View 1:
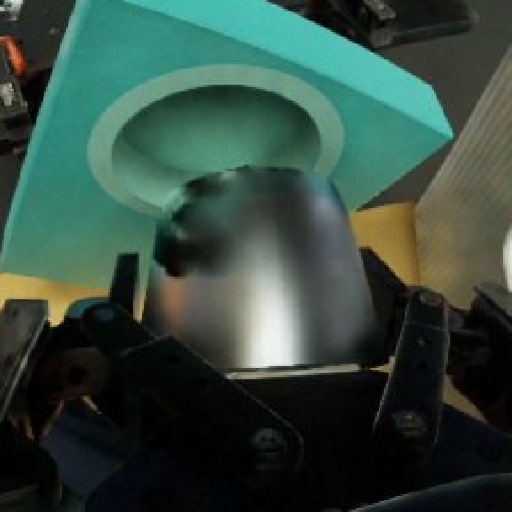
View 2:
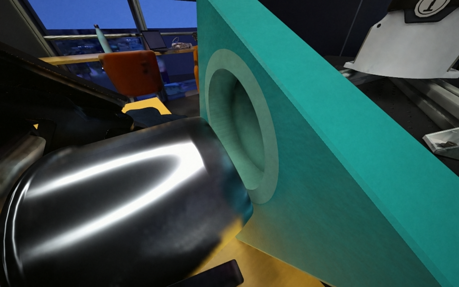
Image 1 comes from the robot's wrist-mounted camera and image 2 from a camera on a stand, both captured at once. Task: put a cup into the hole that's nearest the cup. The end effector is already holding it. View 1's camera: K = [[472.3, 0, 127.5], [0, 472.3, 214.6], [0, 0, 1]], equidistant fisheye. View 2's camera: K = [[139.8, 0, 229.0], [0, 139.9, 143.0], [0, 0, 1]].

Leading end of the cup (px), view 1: (250, 197)
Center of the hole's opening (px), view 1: (217, 160)
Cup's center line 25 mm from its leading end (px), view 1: (255, 272)
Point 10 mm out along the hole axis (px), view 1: (219, 187)
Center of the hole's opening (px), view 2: (228, 133)
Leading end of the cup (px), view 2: (225, 162)
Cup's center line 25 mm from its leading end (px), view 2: (183, 186)
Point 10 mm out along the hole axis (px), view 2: (212, 138)
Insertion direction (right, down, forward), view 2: [0.90, -0.29, 0.33]
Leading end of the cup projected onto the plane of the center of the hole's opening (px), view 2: (237, 158)
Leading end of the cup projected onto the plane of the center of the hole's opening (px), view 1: (248, 178)
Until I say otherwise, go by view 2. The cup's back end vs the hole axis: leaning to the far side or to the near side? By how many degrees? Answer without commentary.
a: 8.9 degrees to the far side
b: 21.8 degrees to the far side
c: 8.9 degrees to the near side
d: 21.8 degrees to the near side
a
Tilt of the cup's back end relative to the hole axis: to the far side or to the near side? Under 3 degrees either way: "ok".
Far side
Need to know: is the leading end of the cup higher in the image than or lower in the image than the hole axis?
Lower
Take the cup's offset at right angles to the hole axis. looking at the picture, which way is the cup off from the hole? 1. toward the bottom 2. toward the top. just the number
1
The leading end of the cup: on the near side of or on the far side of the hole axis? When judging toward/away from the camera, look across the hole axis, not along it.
Near side
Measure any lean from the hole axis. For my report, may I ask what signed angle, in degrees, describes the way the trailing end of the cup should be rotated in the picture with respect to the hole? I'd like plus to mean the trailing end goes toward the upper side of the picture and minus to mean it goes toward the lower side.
+10.0°
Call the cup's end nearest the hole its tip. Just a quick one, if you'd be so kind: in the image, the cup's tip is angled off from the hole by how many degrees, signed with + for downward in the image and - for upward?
-10.0°
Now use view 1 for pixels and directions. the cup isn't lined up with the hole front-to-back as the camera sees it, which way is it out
back, away from the camera
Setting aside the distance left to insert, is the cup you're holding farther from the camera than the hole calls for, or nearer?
Farther
